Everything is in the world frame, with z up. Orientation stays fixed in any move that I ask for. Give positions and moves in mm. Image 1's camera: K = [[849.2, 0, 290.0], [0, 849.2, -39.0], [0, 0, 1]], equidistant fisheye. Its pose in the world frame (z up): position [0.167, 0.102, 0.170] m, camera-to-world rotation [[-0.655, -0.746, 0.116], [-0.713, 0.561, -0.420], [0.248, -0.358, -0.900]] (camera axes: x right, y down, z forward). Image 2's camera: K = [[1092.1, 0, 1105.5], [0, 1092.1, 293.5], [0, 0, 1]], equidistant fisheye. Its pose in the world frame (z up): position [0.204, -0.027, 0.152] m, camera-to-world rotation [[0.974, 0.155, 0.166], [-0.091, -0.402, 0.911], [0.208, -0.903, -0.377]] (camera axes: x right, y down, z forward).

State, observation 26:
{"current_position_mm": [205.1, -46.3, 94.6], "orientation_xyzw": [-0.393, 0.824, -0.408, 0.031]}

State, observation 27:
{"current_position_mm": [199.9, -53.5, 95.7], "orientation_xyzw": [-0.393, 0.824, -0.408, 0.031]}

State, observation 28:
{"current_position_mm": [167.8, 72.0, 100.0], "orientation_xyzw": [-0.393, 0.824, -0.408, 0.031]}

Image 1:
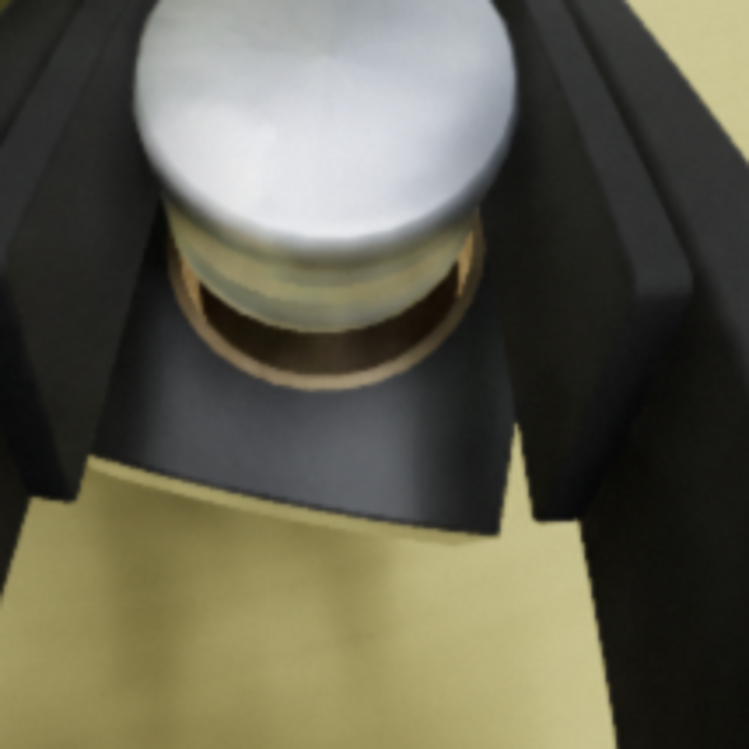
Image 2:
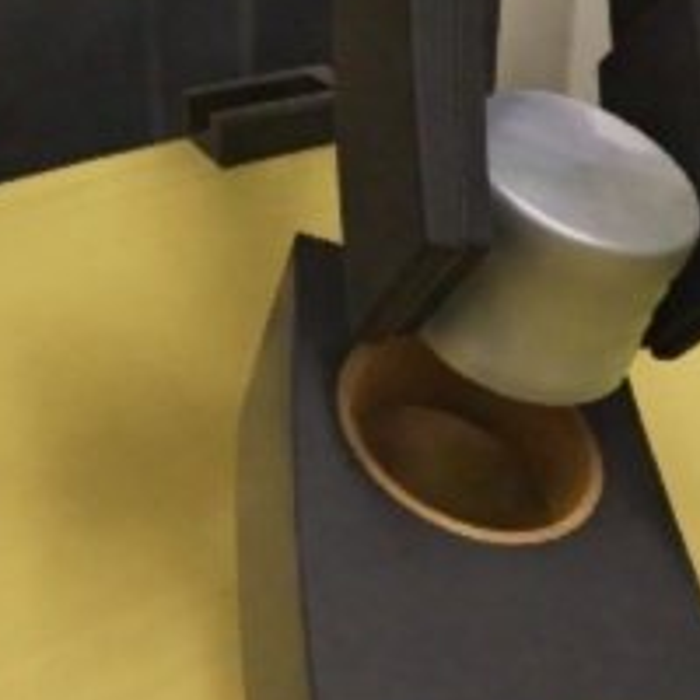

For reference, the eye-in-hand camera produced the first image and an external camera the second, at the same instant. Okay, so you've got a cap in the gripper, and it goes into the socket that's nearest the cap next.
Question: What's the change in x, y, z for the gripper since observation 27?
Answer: [-32.1, 125.5, 4.3]

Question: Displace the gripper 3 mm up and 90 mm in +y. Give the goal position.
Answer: [167.8, 162.0, 103.0]

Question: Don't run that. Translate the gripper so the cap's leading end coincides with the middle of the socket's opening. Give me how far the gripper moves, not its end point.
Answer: [-5.9, -1.2, -14.7]
